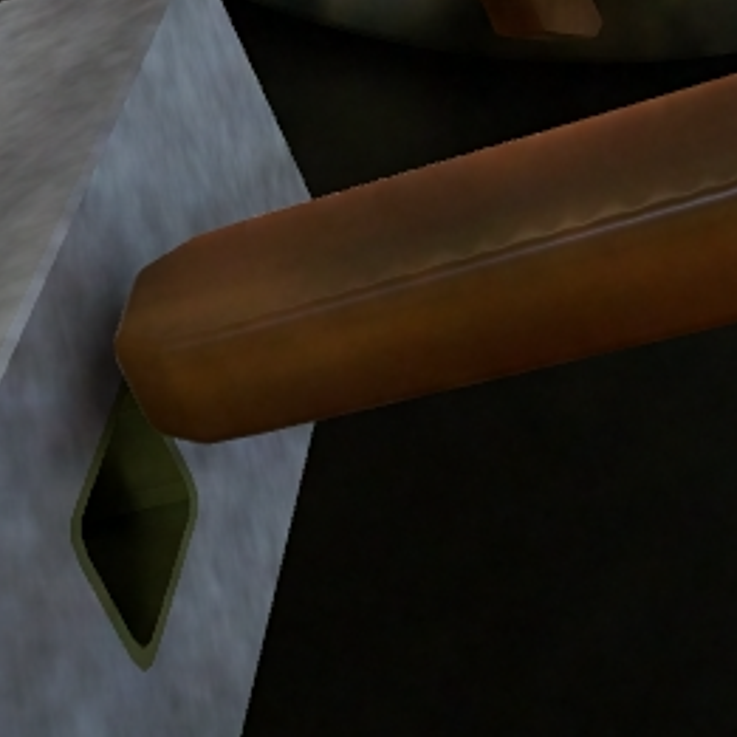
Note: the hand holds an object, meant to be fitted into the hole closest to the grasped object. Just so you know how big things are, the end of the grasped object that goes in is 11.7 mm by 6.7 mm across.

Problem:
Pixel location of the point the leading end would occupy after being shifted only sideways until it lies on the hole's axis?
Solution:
x=157, y=510

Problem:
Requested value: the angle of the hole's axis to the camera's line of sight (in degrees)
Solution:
65

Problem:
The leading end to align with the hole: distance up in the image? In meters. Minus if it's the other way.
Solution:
-0.0080

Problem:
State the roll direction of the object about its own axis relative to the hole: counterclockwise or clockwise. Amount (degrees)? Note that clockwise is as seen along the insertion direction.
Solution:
2° counterclockwise

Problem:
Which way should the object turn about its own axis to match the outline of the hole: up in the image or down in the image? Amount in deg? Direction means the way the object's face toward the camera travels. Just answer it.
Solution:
2° up

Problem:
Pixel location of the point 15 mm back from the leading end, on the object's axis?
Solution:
x=413, y=284

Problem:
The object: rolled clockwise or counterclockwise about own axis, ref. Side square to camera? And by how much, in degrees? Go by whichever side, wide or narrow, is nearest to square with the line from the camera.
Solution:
32° counterclockwise

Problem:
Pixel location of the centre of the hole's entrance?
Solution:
x=138, y=515

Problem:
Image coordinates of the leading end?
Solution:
x=140, y=353

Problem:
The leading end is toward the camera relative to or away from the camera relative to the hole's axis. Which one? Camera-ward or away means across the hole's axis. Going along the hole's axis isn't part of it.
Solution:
away

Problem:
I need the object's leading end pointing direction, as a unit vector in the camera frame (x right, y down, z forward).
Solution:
[-0.93, 0.20, 0.31]

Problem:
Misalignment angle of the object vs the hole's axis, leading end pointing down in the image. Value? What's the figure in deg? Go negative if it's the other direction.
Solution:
-1

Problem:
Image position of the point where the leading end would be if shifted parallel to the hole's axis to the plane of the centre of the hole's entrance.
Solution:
x=122, y=358
